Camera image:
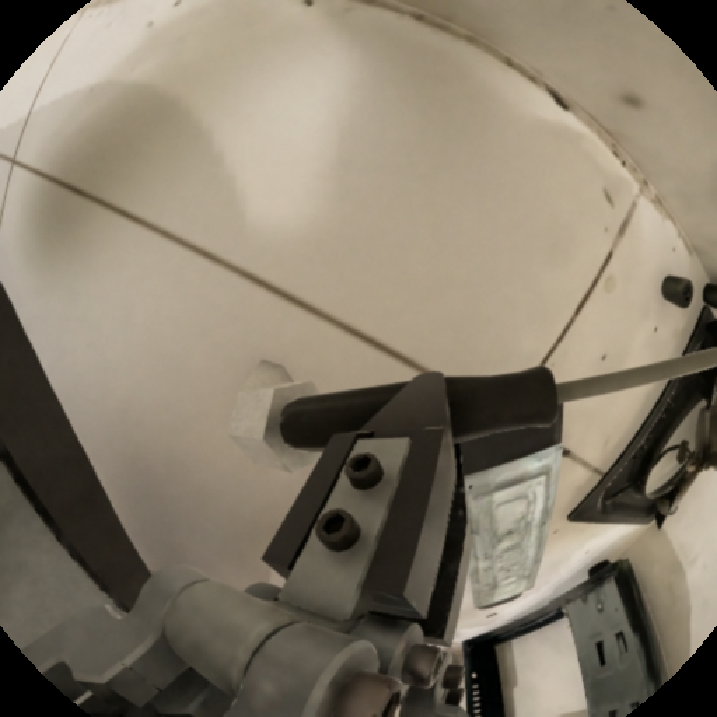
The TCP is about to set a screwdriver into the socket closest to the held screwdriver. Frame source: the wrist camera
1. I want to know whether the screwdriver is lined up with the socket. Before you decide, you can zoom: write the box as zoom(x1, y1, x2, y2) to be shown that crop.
zoom(150, 240, 540, 630)
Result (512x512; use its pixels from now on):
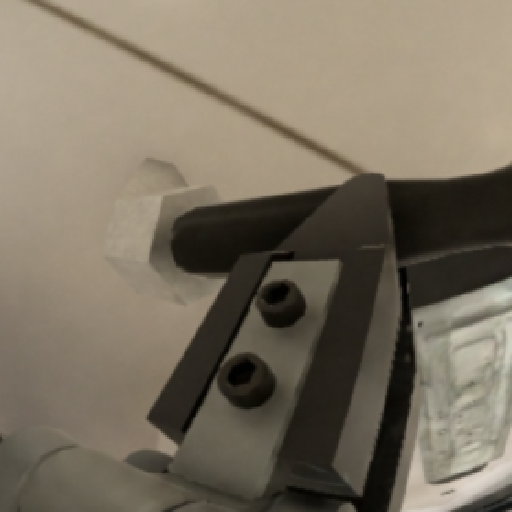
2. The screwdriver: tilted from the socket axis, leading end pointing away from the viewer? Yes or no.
No
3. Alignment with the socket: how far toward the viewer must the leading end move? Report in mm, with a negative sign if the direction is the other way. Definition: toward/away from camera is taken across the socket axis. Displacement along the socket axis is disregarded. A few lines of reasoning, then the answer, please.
Leading end at (186, 243), socket at (199, 243)
Gap along the axis ≈ 5.8 mm
Pushed straight in, it lands at (173, 243)
Its miss has a component of 25.9 px toward the viewer
Scale that way ≈ 2.88 px/mm
Offset = 25.9 / 2.88 = 9.0 mm
Answer: -9.0
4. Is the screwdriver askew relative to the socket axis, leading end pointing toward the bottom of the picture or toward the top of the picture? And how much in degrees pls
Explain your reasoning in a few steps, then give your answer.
Leading end at (186, 243)
50 mm back along its center line: (382, 225)
If it were straight, that would be at (362, 246)
The difference has a component of 21.8 px toward the top of the picture
At about 5.24 px/mm, that's 21.8 / 5.24 = 4.2 mm
Its rear end leans asin(4.2 / 50) = 5° that way, so its leading end points toward the bottom of the picture
Answer: Down, 5°
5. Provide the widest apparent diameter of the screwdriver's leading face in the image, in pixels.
63 px
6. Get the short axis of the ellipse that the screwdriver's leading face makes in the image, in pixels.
40 px
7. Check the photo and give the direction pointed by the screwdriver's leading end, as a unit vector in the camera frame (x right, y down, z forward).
[-0.89, 0.17, 0.42]
